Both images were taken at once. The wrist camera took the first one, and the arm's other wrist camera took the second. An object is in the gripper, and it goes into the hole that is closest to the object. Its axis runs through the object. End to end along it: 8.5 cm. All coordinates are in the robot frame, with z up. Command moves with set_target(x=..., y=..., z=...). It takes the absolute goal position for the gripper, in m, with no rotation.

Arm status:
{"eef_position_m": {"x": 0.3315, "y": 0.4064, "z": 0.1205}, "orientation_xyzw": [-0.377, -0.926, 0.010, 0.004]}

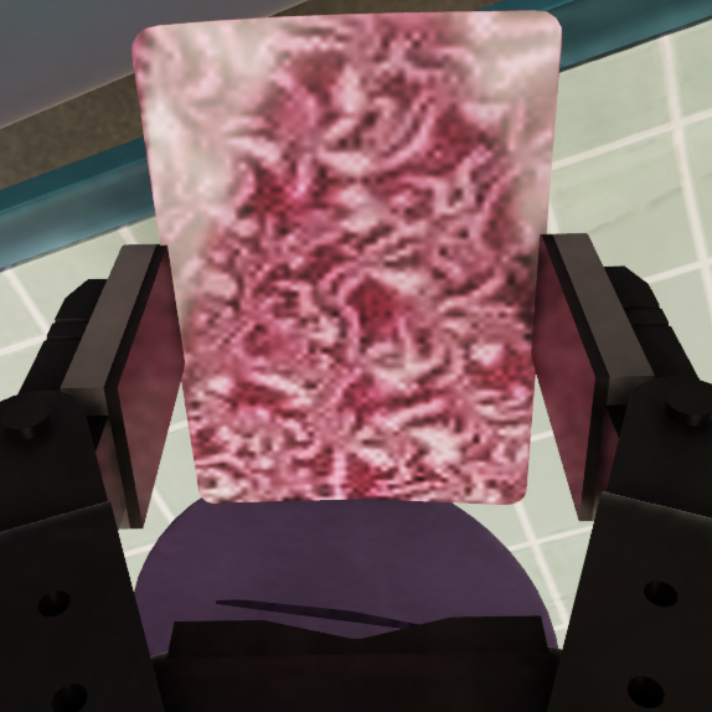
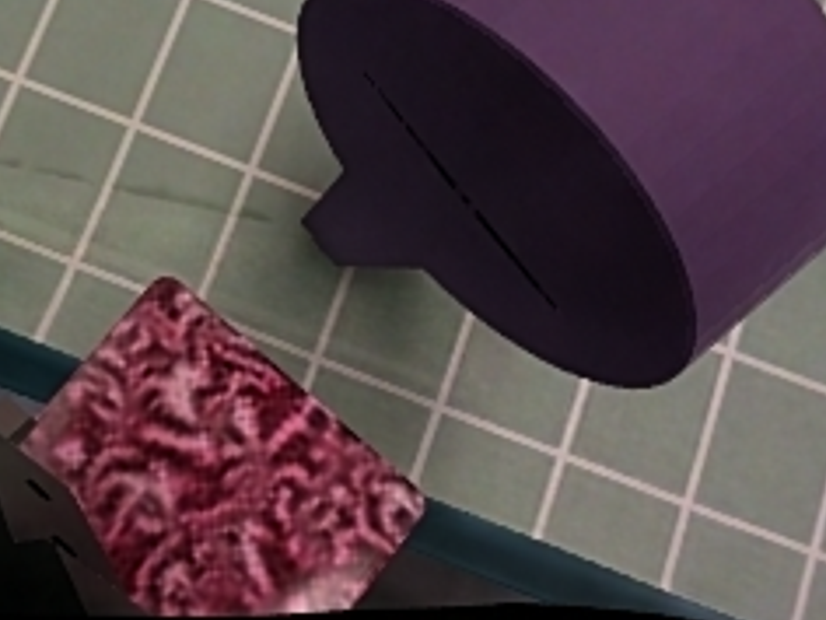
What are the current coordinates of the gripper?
{"x": 0.3315, "y": 0.4064, "z": 0.1205}

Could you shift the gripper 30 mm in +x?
set_target(x=0.3615, y=0.4064, z=0.1205)

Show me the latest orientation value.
[-0.377, -0.926, 0.010, 0.004]
